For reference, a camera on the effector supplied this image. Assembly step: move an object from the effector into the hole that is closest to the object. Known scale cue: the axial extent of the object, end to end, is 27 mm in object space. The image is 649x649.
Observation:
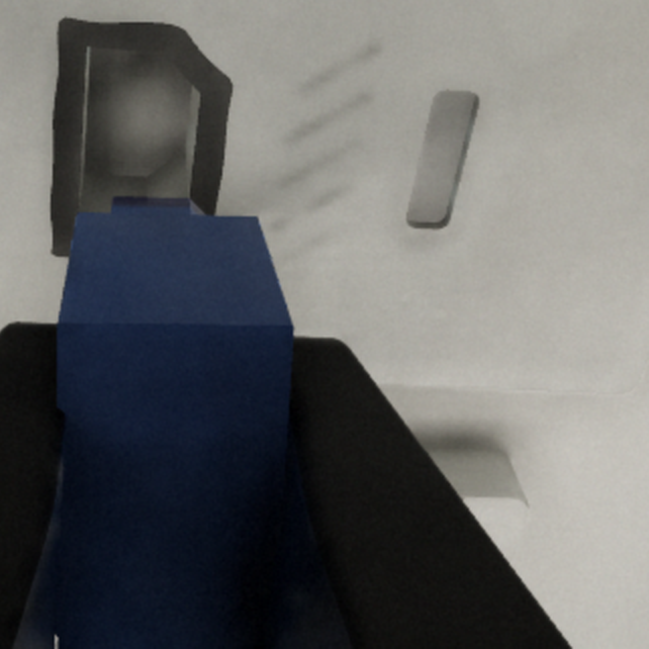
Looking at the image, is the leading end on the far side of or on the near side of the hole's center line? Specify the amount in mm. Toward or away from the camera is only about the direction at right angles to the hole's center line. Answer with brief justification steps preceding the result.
Leading end at [161, 299], hole at [138, 149]
Gap along the axis ≈ 14.5 mm
Pushed straight in, it lands at [159, 204]
Its miss has a component of 55.3 px to the far side
Scale that way ≈ 9.81 px/mm
Offset = 55.3 / 9.81 = 5.6 mm
Final answer: far side, 5.6 mm
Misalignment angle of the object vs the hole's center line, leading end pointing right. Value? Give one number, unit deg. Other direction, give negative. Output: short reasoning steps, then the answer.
Leading end at [161, 299]
20 mm back along its center line: [167, 436]
If it were straight, that would be at [164, 495]
The difference has a component of 2.3 px right
At about 16.7 px/mm, that's 2.3 / 16.7 = 0.1 mm
Its rear end leans asin(0.1 / 20) = 0° that way
Final answer: 0
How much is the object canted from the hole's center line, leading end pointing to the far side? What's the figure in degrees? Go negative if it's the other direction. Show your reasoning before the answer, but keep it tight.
Leading end at [161, 299]
20 mm back along its center line: [167, 436]
If it were straight, that would be at [164, 495]
The difference has a component of 52.7 px to the near side
At about 12.29 px/mm, that's 52.7 / 12.29 = 4.3 mm
Its rear end leans asin(4.3 / 20) = 12° that way, so its leading end points to the far side
Final answer: 12
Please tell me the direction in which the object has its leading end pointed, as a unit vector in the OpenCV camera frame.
[-0.08, -0.28, 0.96]
